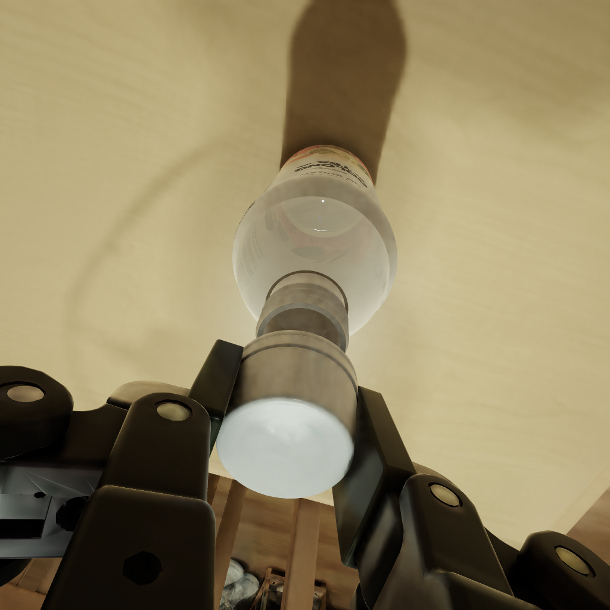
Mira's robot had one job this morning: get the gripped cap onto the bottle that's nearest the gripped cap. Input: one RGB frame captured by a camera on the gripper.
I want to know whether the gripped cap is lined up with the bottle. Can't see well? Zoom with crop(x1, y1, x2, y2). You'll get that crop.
crop(140, 290, 350, 500)
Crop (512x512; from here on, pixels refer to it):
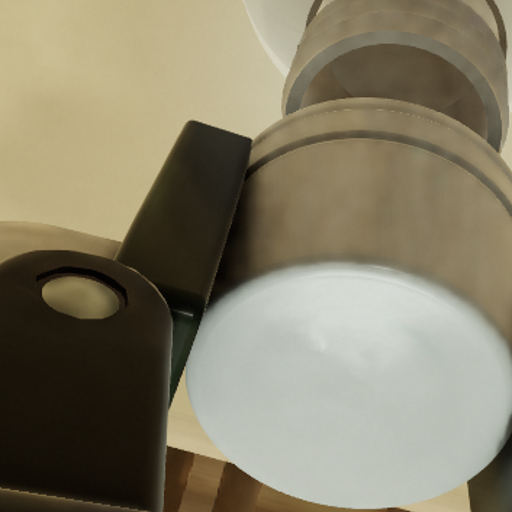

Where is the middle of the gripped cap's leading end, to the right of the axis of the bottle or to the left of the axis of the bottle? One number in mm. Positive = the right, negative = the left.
0

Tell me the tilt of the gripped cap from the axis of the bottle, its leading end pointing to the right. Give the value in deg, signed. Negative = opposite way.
-0.8
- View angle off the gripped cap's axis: 37.8°
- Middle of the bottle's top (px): (392, 128)
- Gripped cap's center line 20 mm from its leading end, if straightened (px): (351, 367)
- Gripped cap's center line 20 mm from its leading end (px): (354, 369)
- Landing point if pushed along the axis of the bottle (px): (384, 164)

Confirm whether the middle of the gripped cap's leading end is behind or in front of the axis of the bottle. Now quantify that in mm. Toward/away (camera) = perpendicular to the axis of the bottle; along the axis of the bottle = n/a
Behind, 5 mm

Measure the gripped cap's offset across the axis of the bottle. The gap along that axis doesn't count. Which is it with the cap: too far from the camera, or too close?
Too far from the camera, 5 mm.
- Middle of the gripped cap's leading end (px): (374, 229)
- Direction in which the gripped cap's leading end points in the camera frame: [0.06, -0.45, 0.89]
